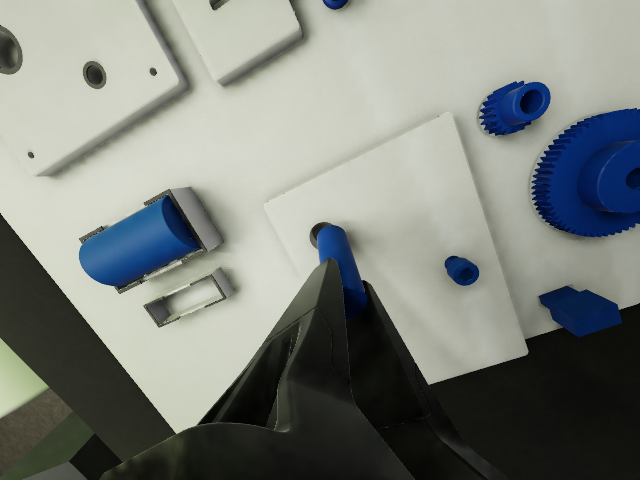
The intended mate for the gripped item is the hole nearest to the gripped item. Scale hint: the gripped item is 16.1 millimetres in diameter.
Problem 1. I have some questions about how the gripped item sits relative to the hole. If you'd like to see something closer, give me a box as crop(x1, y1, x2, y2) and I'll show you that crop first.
crop(280, 220, 390, 330)
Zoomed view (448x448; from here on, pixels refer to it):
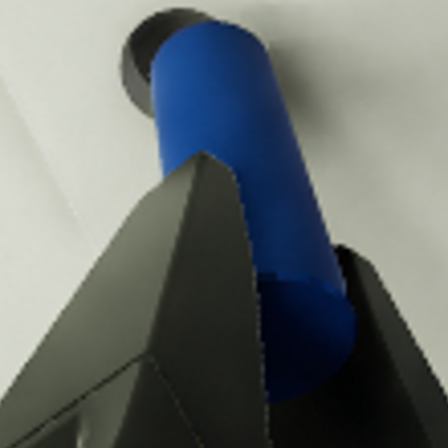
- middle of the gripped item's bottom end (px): (210, 73)
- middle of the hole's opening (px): (181, 69)
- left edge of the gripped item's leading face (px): (150, 69)
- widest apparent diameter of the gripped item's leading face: 122 px
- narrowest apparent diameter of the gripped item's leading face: 104 px
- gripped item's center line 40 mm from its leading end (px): (255, 275)
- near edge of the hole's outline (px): (189, 9)
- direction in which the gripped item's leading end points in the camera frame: [-0.07, -0.50, 0.86]
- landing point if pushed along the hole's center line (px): (211, 64)
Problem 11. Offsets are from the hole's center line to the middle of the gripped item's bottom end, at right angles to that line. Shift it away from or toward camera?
Away
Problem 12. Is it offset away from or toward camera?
Toward
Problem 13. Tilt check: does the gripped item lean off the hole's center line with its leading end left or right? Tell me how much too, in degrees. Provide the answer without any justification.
left, 9 degrees
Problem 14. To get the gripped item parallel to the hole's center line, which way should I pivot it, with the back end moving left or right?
left
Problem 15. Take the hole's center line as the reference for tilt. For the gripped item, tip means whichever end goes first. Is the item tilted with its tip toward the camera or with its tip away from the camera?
It's tilted 13° with its tip toward the camera.
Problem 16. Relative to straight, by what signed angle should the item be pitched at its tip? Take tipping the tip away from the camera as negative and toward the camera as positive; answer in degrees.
-13°
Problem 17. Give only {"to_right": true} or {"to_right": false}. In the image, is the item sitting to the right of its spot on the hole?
{"to_right": true}
